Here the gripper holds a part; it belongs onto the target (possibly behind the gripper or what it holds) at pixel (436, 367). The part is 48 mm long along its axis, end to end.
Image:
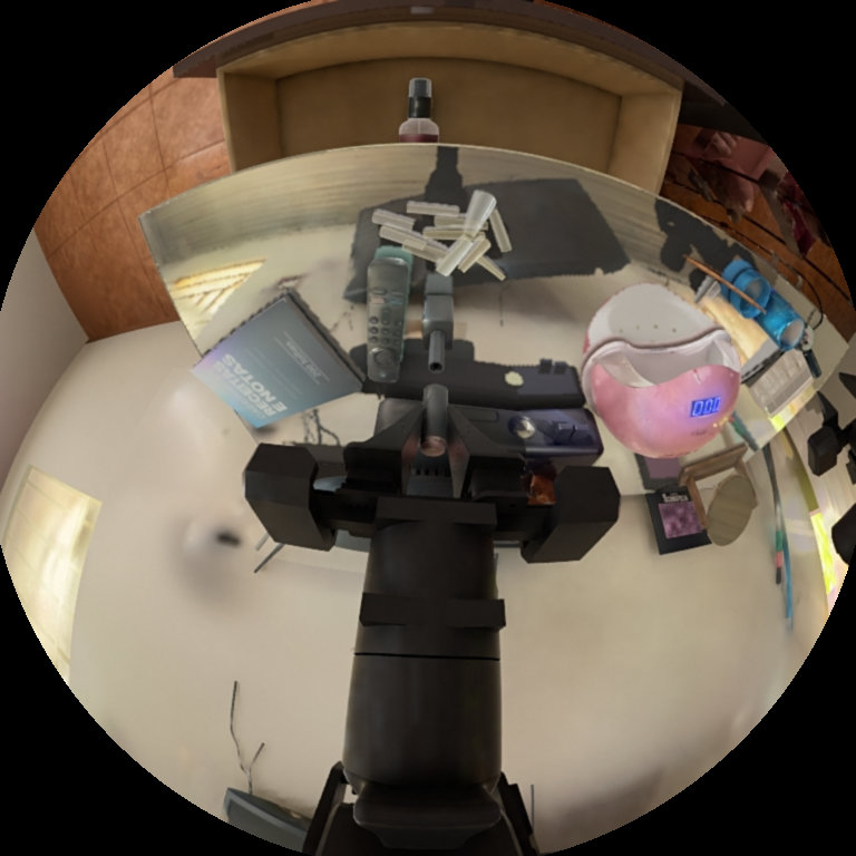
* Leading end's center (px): (435, 391)
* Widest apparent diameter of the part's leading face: 24 px
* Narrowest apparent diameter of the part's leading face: 14 px
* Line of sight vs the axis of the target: 43 deg
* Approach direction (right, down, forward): [0.05, -0.81, 0.59]
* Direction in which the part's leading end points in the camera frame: [0.06, -0.87, 0.49]
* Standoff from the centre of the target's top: 23.1 mm
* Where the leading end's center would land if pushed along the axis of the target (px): (436, 369)
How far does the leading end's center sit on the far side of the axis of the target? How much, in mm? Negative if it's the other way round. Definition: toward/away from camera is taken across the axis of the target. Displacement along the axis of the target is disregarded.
+1.7
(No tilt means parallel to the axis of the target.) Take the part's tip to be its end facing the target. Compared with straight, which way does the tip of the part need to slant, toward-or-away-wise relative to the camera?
Away from the camera
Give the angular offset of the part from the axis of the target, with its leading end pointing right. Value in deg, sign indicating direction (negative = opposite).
+1
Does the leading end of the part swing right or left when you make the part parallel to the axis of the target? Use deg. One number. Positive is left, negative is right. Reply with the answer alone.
+1
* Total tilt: 7 deg
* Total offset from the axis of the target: 1.8 mm
